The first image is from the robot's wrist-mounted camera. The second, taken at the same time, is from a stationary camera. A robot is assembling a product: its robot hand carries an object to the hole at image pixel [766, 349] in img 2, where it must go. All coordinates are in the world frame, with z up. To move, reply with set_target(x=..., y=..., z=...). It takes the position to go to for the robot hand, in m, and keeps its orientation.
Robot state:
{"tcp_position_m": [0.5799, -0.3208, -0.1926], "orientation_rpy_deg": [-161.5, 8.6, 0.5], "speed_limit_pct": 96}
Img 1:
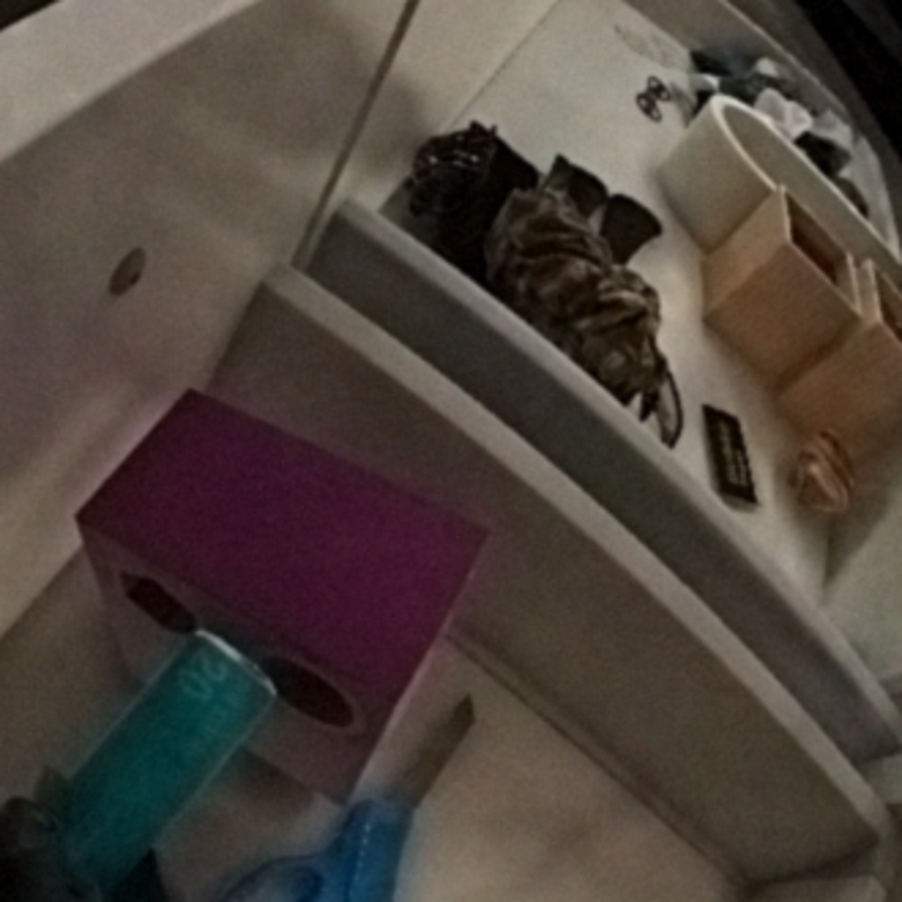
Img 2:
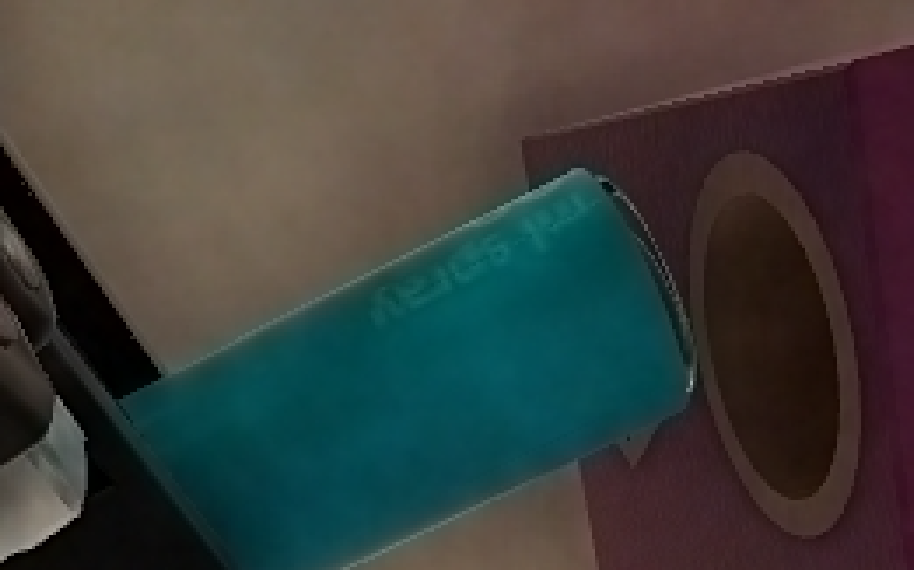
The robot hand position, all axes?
[0.5799, -0.3208, -0.1926]
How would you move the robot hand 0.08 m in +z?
set_target(x=0.5799, y=-0.3208, z=-0.1126)
